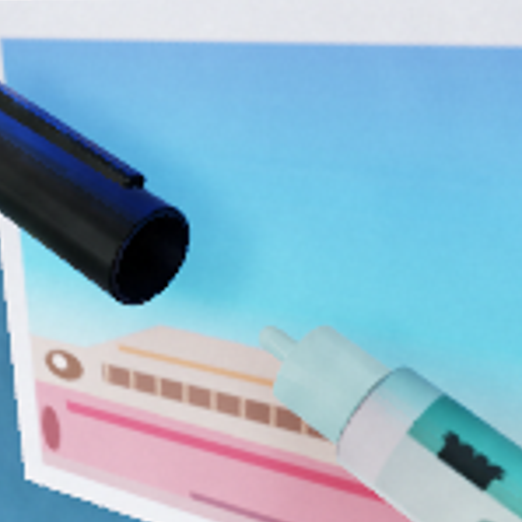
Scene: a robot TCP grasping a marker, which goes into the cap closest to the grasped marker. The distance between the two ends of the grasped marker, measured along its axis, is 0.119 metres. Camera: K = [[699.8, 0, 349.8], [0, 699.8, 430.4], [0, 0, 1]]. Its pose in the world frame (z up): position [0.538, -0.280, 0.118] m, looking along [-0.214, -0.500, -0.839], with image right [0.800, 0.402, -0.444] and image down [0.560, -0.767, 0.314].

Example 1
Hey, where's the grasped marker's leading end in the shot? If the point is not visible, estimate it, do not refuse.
(261, 331)

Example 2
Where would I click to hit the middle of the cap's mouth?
(152, 258)

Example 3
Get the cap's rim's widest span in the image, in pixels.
95 px

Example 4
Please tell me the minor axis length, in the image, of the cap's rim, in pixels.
54 px

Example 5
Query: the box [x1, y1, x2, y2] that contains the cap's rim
[117, 215, 185, 300]

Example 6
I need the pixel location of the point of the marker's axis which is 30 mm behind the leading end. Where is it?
(431, 458)

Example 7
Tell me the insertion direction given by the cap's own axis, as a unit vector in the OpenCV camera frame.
[-0.80, -0.56, 0.21]

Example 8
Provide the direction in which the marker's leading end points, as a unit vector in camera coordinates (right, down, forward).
[-0.77, -0.59, 0.25]

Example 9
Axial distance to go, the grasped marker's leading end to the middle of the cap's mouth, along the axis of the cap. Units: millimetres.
20.4 mm

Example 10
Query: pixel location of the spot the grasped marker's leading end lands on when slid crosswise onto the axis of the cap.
(260, 332)

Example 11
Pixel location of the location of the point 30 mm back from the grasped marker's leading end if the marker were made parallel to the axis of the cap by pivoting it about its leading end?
(438, 451)

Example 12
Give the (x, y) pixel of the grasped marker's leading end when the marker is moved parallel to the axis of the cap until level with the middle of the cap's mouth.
(154, 257)

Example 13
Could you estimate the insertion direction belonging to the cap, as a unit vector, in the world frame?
[-1.00, 0.00, 0.00]

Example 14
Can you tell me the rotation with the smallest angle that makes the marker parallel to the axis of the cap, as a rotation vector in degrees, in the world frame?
[0, 3, 1]

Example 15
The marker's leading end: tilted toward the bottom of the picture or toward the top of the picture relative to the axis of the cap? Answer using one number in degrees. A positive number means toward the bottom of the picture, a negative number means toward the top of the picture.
-2

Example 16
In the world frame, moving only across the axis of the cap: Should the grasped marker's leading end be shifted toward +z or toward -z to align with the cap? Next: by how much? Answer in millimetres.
+z, 0.3 mm

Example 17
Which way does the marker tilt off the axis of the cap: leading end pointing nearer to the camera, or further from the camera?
Further

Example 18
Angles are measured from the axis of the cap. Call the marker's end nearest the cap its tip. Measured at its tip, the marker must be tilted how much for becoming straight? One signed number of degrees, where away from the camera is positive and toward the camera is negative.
-2°
